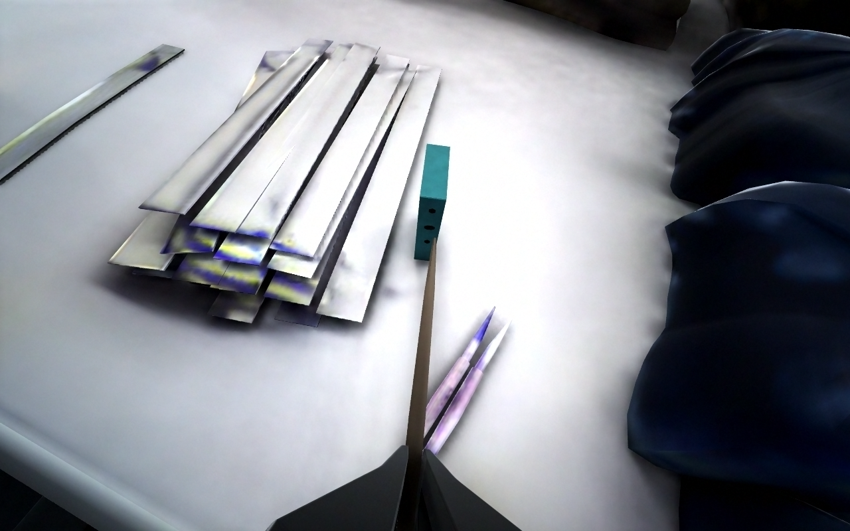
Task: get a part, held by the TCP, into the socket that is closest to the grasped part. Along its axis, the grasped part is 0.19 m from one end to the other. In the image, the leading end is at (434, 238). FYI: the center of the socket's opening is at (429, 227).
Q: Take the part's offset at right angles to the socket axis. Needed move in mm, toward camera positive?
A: -4 mm
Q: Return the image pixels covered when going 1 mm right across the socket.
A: 1.6
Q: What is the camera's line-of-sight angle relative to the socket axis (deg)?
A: 53°
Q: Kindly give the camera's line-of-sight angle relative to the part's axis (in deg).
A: 56°
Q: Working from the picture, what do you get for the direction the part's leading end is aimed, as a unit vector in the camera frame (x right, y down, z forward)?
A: [0.10, -0.88, 0.47]
